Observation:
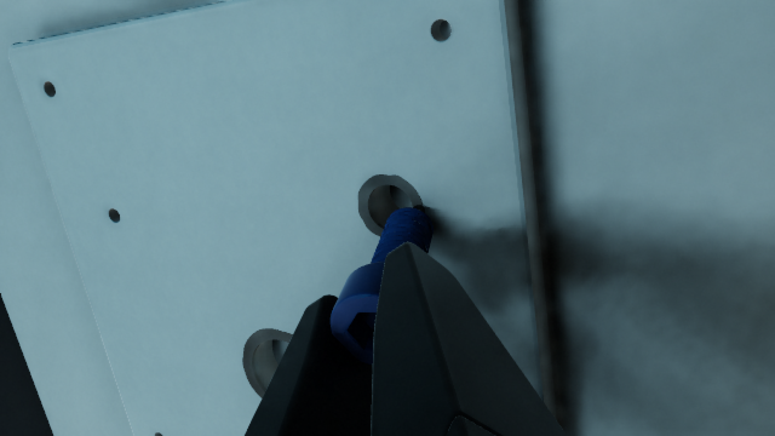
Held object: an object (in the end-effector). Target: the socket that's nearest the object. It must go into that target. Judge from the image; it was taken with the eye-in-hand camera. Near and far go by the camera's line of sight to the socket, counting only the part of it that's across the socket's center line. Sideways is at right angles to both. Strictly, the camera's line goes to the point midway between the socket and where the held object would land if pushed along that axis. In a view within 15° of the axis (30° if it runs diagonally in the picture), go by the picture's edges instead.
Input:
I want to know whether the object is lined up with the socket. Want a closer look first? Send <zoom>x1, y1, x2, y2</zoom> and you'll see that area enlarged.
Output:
<zoom>350, 150, 510, 310</zoom>
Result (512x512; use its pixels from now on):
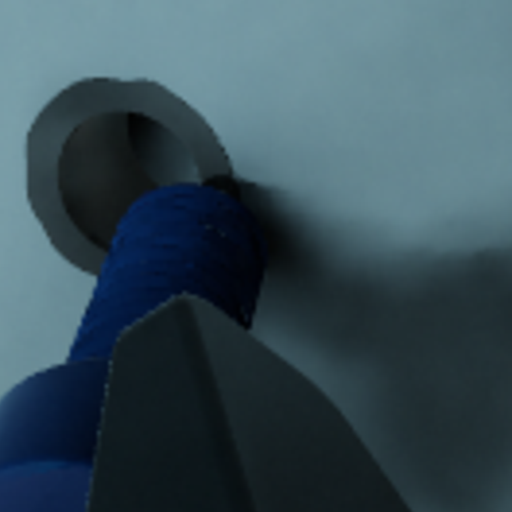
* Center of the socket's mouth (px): (128, 186)
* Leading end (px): (193, 245)
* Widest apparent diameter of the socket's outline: 158 px
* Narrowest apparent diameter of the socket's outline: 135 px
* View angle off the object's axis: 32°
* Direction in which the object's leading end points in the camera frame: [0.21, -0.48, 0.85]
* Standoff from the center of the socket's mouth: 2.0 mm
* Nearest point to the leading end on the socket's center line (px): (114, 197)
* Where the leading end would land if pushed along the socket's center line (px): (206, 232)
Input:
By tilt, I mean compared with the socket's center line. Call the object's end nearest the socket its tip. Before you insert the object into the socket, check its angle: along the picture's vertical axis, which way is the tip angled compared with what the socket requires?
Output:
Up
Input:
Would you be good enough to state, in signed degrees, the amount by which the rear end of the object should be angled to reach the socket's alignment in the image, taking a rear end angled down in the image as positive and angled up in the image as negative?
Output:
-14°
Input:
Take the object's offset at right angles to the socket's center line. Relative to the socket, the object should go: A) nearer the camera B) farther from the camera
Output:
B
